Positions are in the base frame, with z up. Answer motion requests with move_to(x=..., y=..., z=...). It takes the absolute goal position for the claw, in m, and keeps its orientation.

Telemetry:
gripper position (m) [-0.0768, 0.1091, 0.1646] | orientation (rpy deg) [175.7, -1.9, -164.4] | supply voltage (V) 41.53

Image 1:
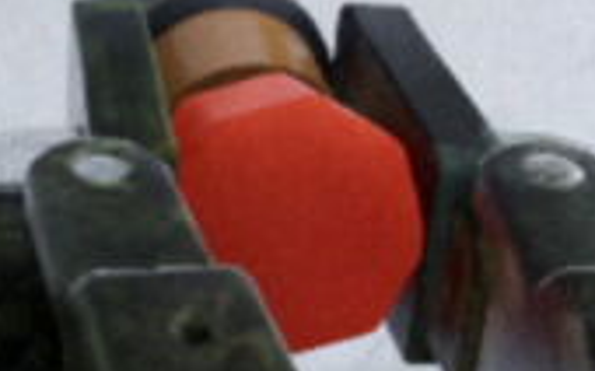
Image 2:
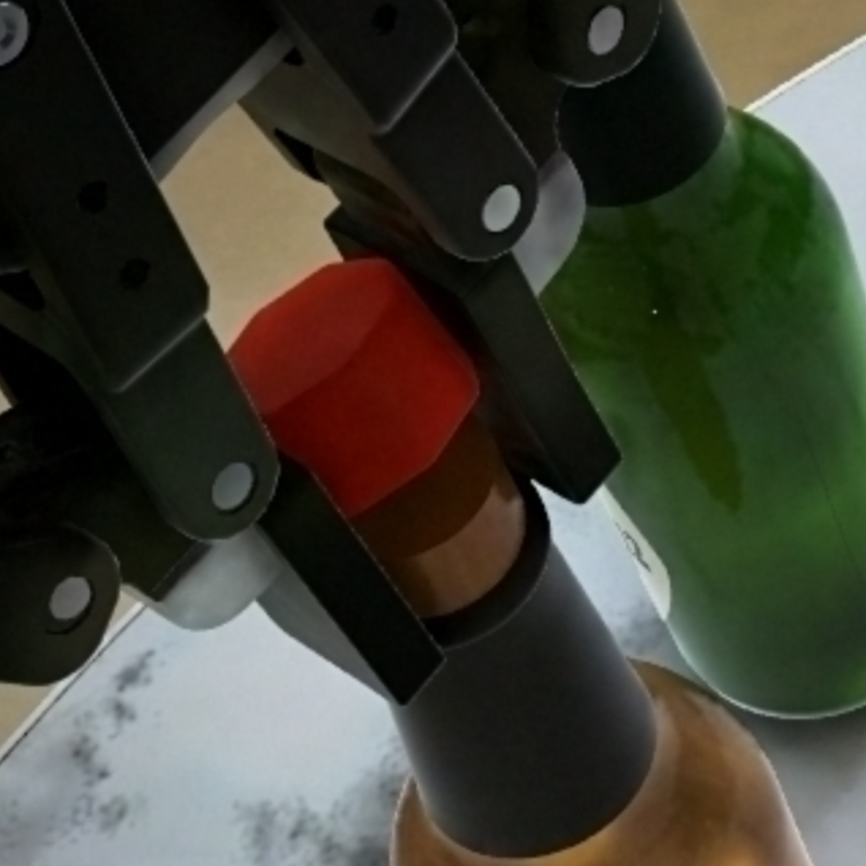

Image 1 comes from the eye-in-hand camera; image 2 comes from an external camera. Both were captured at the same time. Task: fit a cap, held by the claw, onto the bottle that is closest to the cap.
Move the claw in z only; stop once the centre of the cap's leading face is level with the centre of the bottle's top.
move_to(x=-0.0768, y=0.1091, z=0.1564)

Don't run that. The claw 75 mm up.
move_to(x=-0.0768, y=0.1091, z=0.2396)
